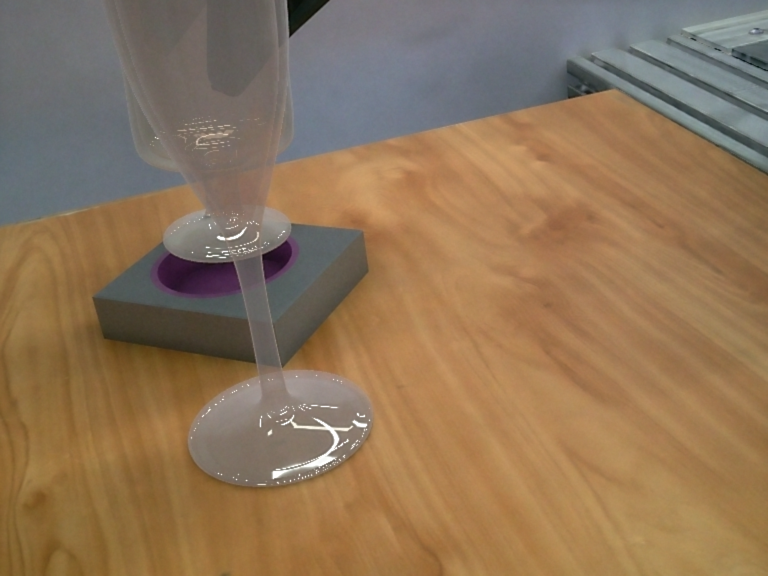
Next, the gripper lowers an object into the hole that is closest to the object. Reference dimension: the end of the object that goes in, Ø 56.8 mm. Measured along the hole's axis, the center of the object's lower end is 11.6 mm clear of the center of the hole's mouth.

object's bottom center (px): (228, 237)
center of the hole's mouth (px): (224, 260)
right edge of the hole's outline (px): (291, 247)
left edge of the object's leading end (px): (164, 245)
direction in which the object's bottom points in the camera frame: [0.05, 0.89, 0.45]
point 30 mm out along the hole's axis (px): (212, 200)
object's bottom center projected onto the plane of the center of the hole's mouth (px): (232, 259)

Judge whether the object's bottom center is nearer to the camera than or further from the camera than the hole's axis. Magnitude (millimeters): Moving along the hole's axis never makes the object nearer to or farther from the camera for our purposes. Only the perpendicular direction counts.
1.0 mm nearer

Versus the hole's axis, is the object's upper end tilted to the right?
yes

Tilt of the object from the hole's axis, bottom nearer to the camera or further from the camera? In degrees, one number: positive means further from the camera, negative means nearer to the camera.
-2
